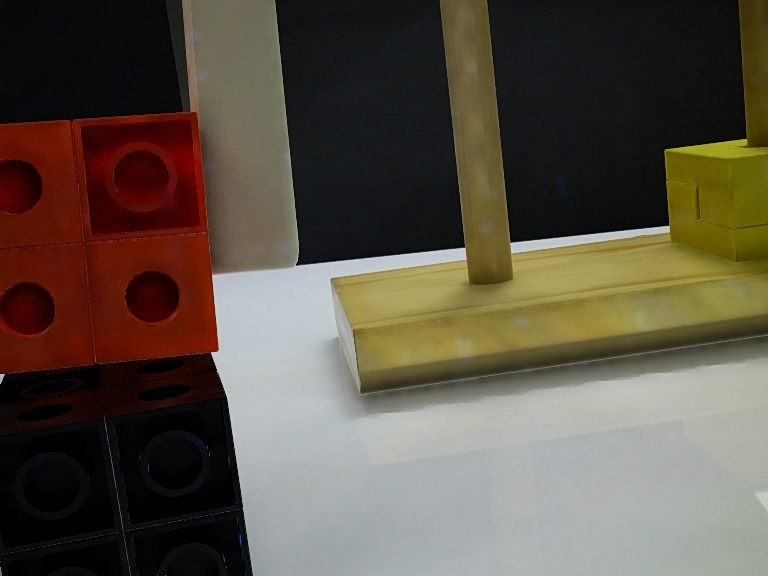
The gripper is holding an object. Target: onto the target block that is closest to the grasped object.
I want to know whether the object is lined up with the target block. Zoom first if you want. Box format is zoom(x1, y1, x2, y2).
zoom(0, 0, 470, 470)
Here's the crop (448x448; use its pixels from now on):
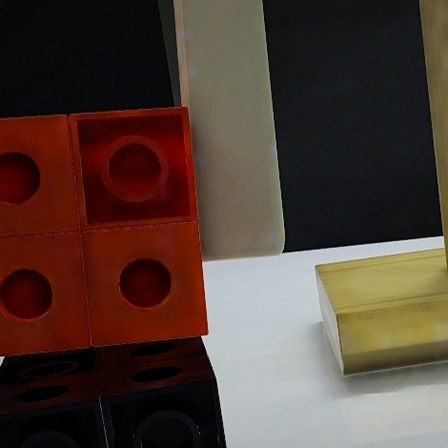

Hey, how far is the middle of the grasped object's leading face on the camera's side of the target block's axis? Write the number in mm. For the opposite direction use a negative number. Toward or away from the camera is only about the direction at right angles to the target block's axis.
-3.2

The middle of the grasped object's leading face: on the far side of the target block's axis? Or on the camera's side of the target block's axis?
Far side

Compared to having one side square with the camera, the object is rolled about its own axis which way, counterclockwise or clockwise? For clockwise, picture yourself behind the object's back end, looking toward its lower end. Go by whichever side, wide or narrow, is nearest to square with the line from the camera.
Clockwise

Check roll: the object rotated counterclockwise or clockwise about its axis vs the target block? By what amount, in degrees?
1° clockwise

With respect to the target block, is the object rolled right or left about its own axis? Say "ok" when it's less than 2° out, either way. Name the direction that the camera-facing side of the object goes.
ok

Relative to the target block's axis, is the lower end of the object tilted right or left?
Left

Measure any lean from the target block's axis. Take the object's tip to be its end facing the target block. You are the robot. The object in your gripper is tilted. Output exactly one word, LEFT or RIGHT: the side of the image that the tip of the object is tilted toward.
LEFT

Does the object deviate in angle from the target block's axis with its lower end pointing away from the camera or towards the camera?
Towards

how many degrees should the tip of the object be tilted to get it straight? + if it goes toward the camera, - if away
-5°

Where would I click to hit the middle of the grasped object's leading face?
[98, 328]

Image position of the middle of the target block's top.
[101, 358]

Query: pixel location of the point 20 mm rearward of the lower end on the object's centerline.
[88, 223]

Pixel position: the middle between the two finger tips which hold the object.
[92, 272]

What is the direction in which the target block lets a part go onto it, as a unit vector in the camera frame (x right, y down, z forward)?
[0.12, 0.98, 0.19]

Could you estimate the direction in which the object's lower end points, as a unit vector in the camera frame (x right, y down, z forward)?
[0.08, 0.99, 0.08]

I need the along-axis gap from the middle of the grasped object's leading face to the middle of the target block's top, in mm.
5.1

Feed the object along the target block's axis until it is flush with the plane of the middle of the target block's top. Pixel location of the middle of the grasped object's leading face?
[103, 353]

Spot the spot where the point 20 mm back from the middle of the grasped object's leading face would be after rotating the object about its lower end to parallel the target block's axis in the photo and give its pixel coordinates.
[81, 224]
